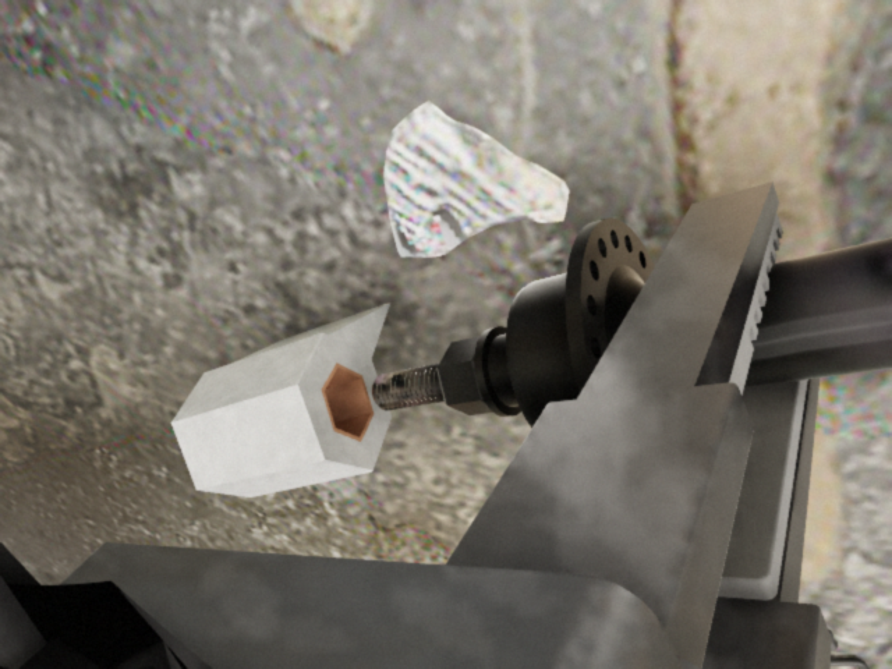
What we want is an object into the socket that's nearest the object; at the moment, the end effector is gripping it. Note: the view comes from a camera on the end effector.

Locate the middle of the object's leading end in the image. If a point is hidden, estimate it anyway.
(381, 392)
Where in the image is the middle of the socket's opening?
(348, 402)
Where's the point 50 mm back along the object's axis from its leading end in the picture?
(609, 352)
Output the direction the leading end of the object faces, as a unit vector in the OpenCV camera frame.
[-0.80, 0.18, 0.57]
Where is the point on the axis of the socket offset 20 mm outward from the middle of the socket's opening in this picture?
(430, 380)
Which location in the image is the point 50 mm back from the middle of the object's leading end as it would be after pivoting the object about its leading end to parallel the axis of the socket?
(615, 328)
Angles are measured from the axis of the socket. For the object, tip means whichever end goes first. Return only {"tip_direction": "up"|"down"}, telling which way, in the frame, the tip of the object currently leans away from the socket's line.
{"tip_direction": "up"}
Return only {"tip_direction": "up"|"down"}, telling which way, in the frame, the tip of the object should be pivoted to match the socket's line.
{"tip_direction": "down"}
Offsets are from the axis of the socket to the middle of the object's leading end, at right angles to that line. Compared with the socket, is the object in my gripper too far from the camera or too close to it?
It's too far from the camera.
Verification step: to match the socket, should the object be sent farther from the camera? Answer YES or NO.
NO
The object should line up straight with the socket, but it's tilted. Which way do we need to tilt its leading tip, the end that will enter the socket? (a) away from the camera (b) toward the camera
b
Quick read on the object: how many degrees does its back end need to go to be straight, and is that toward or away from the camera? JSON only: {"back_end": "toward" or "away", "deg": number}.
{"back_end": "away", "deg": 7}
